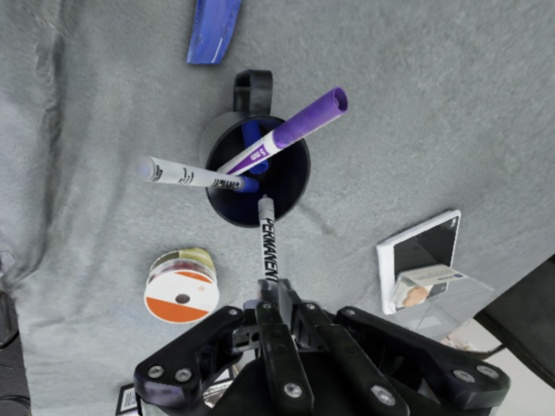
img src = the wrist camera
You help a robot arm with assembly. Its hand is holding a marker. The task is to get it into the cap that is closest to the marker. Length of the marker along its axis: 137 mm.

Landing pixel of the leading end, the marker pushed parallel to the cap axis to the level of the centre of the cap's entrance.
[259, 169]

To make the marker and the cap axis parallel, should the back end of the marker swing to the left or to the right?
Right

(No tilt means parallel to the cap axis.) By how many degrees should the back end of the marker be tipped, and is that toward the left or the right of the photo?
6.8°, toward the right.

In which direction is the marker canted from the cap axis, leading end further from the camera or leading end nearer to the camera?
Further

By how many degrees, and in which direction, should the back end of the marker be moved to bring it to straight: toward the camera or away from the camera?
10.5°, away from the camera

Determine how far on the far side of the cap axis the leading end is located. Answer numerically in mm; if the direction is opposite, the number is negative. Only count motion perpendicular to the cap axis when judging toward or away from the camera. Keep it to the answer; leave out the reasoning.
1.3

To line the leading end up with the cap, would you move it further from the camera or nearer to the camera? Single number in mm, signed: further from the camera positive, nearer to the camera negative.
-1.3

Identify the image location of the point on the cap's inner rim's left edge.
[251, 170]

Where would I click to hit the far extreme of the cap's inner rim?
[259, 172]

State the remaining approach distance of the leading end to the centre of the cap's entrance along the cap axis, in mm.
25.1 mm

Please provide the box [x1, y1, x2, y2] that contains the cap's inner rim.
[250, 163, 267, 173]

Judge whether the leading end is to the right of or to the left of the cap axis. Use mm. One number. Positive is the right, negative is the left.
0.3

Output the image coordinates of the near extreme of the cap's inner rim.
[257, 163]

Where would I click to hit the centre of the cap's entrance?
[258, 168]

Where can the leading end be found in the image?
[265, 194]

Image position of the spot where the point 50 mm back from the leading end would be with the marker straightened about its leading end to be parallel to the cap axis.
[277, 249]
